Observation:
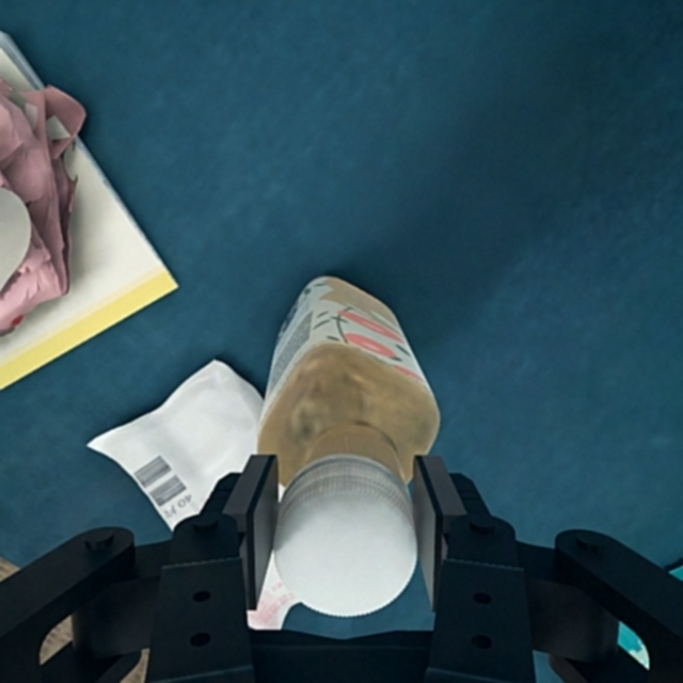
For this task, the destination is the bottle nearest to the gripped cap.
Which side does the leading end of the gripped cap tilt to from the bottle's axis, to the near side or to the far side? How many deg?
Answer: far side, 6°
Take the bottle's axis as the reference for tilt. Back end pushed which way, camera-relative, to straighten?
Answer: Away from the camera.
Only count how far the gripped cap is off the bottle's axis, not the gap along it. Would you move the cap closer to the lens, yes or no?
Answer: No
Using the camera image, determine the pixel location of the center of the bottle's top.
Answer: [356, 504]
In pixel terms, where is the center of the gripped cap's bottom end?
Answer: [345, 516]
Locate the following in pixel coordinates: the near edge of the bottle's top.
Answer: [351, 456]
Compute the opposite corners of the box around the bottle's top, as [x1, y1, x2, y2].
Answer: [302, 456, 409, 549]
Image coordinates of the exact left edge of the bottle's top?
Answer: [302, 510]
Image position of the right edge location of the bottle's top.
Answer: [409, 498]
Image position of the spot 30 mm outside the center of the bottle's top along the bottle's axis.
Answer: [364, 574]
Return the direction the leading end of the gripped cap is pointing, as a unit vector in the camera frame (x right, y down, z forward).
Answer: [0.01, -0.20, 0.98]
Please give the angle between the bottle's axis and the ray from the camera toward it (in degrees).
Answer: 34°
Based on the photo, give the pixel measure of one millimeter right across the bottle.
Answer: 3.4
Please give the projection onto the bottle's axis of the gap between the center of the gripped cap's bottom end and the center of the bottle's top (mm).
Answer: 9 mm
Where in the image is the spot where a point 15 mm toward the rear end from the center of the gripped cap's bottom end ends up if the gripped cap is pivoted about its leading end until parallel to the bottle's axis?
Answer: [348, 551]
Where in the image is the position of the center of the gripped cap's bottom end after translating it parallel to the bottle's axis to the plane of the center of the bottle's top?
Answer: [343, 497]
